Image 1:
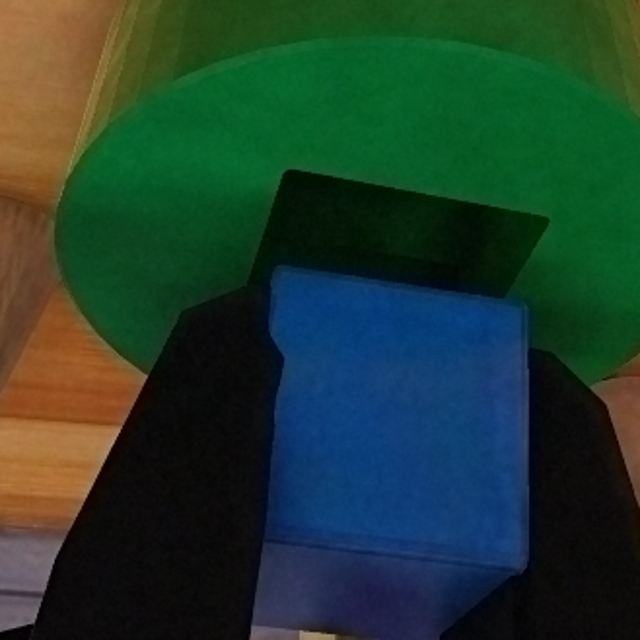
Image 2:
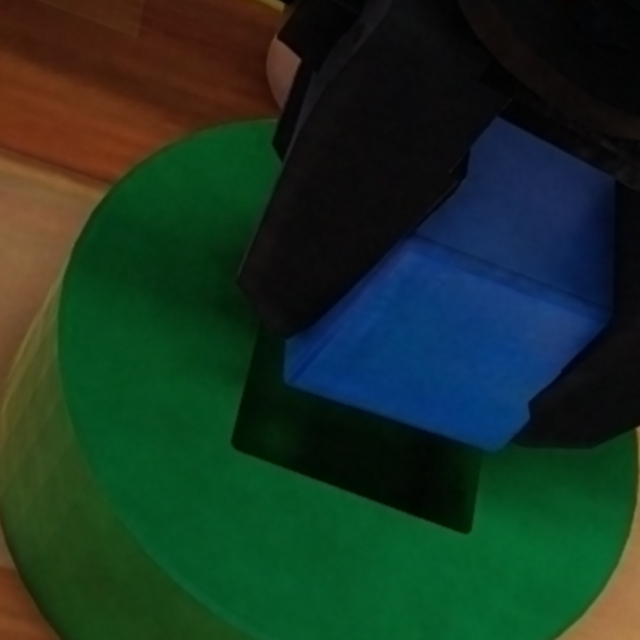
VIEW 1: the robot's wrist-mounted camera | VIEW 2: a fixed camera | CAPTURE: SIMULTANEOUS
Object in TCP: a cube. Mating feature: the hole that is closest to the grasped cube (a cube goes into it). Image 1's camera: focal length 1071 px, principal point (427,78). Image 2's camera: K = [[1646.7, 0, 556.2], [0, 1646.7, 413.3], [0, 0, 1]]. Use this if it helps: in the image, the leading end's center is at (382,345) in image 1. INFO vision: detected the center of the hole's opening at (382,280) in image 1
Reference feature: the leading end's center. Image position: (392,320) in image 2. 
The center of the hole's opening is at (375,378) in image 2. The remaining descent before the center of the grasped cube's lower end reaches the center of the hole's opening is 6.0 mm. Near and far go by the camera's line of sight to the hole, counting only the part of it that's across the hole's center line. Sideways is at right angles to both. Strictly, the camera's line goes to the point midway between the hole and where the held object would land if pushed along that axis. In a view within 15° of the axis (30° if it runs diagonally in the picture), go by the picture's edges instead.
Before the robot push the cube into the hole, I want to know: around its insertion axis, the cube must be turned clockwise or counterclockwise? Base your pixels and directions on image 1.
Clockwise
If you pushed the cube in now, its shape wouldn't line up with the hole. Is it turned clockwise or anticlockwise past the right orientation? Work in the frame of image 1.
It's turned anticlockwise past it.
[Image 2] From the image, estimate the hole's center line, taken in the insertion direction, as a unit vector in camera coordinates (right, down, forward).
[-0.50, 0.45, 0.74]
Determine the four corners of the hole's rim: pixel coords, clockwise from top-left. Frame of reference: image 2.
(284,225), (502,318), (470,536), (229,447)
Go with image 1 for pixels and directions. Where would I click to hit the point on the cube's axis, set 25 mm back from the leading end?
(360,560)
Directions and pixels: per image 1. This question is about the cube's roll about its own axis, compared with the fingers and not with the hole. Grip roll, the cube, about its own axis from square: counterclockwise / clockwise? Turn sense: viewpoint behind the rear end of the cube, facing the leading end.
Counterclockwise
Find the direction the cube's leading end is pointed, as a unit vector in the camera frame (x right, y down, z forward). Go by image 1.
[0.06, -0.74, 0.67]
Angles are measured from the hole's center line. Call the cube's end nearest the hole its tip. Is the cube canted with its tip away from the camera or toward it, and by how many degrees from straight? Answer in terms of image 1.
Tip toward the camera, 4.4°
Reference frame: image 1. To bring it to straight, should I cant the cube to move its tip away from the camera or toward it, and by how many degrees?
Tip away from the camera, 4.4°
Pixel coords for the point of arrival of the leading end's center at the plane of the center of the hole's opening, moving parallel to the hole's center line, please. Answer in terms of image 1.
(382,303)
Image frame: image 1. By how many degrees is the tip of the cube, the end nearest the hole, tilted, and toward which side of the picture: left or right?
4.7° to the right
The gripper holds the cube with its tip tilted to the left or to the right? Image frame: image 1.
The tip is tilted to the right.
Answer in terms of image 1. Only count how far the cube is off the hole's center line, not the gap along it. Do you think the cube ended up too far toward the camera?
No
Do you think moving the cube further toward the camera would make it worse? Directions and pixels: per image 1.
No
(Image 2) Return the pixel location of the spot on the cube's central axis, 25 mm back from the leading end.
(502,199)
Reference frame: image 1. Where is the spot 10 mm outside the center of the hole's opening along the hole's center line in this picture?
(381,351)
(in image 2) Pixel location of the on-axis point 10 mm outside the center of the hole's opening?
(411,339)
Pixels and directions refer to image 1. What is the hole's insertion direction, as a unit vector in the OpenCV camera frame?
[-0.02, -0.69, 0.73]
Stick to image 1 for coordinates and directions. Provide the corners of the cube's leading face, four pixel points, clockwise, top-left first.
(274,259), (529,298), (470,416), (255,385)
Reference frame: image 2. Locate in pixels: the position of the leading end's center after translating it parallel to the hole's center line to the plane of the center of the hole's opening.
(372,344)
